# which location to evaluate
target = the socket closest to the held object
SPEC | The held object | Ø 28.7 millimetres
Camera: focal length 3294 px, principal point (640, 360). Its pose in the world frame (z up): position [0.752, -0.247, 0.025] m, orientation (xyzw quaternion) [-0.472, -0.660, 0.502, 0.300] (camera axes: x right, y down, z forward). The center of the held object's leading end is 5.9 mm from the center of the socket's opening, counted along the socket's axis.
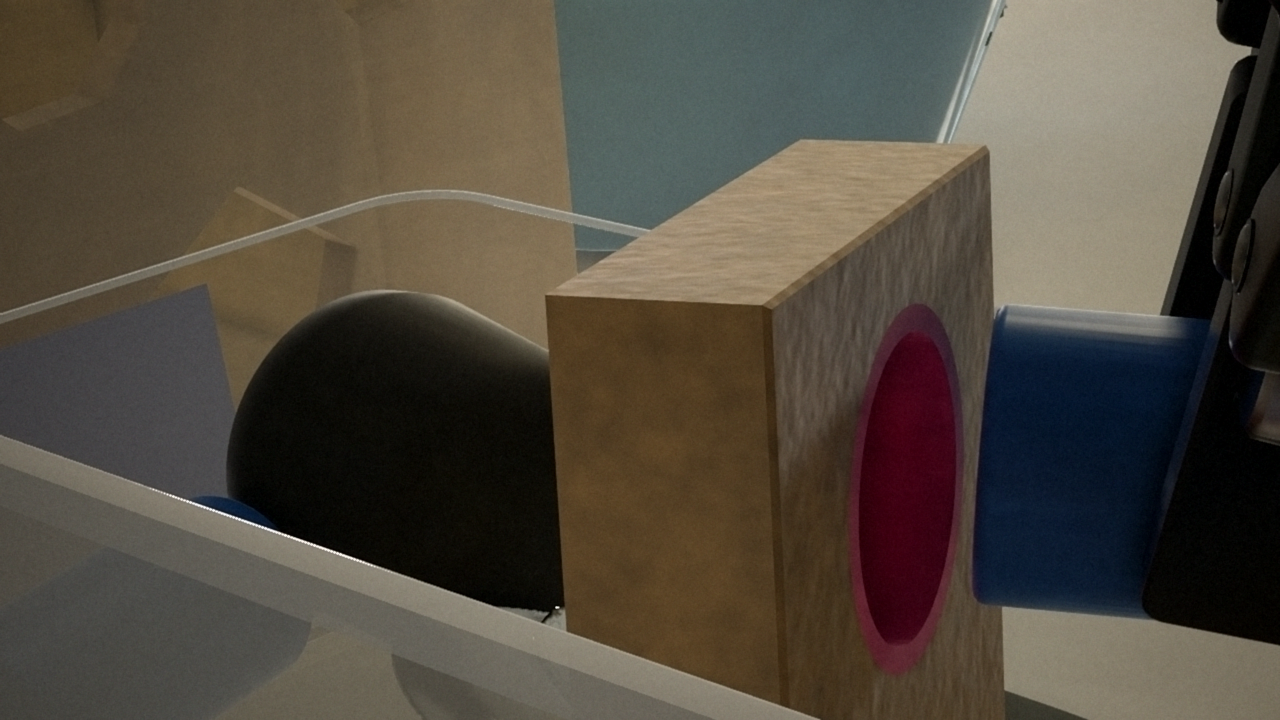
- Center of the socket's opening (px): (909, 489)
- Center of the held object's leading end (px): (984, 453)
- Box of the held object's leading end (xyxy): [970, 303, 998, 602]
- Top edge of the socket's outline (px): (919, 331)
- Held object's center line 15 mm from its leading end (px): (1143, 466)
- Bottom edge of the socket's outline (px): (899, 647)
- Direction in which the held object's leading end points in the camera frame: [-0.99, -0.08, 0.15]
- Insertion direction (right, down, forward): [-0.92, -0.05, 0.38]
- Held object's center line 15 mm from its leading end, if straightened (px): (1138, 463)
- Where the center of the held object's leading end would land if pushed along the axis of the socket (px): (925, 449)
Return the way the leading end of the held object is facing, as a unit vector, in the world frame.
[0.22, -0.97, 0.11]
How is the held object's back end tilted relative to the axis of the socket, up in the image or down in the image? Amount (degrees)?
Down, 1°
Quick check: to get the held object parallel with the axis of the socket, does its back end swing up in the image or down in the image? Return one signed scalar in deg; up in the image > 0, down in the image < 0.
1
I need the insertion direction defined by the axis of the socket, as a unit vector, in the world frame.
[0.00, -1.00, 0.00]
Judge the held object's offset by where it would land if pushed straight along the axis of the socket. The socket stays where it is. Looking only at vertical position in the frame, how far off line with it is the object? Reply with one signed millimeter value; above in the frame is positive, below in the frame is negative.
+3.9 mm
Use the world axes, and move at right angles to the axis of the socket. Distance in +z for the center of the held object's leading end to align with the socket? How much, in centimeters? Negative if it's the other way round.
-0.21
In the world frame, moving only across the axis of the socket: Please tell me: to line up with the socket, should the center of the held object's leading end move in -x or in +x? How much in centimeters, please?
+x, 0.53 cm
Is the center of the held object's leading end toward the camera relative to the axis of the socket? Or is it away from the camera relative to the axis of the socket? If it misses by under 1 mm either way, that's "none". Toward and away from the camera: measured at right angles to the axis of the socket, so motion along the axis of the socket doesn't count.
Away
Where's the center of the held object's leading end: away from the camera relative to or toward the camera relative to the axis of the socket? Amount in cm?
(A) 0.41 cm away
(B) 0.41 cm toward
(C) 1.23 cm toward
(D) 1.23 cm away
A
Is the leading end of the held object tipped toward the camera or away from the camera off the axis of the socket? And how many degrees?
Toward, 14°
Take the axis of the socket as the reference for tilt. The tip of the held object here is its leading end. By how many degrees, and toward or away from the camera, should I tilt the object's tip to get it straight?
14 degrees, away from the camera.
